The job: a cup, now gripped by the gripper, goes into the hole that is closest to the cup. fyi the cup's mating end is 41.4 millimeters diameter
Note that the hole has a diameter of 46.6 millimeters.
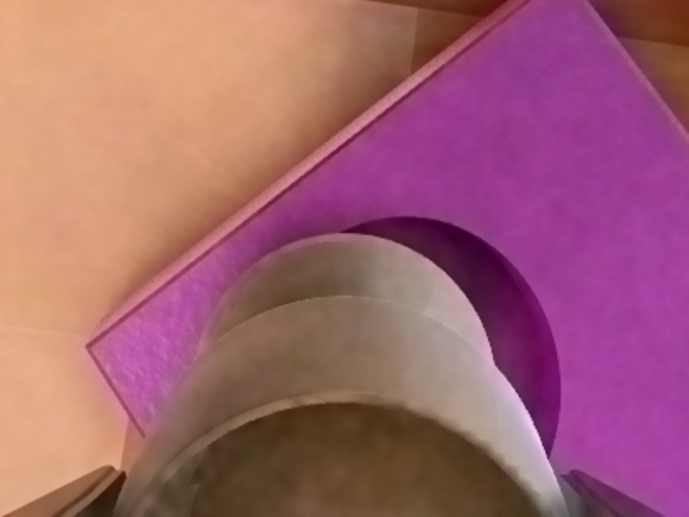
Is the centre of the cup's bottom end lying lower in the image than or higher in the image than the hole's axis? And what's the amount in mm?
higher, 3.1 mm
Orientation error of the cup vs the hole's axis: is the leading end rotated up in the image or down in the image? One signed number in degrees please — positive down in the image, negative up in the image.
-12
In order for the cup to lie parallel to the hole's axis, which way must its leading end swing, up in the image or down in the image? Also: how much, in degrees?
down, 12°
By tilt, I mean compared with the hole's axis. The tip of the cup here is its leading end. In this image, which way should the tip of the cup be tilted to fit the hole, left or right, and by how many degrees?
Left, 5 degrees
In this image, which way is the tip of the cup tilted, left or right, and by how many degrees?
Right, 5 degrees
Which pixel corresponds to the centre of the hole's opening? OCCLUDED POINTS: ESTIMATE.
[405, 386]
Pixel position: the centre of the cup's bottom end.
[344, 383]
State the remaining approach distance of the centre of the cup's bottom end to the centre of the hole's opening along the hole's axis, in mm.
Unclear from nearly end-on: about 5 to 28 mm. A look from the side would help.
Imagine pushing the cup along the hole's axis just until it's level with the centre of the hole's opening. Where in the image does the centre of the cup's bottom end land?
[336, 364]
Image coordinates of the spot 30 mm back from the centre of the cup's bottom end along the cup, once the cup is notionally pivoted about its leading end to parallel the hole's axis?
[365, 437]
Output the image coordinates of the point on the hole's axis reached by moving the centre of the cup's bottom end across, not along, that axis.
[418, 407]
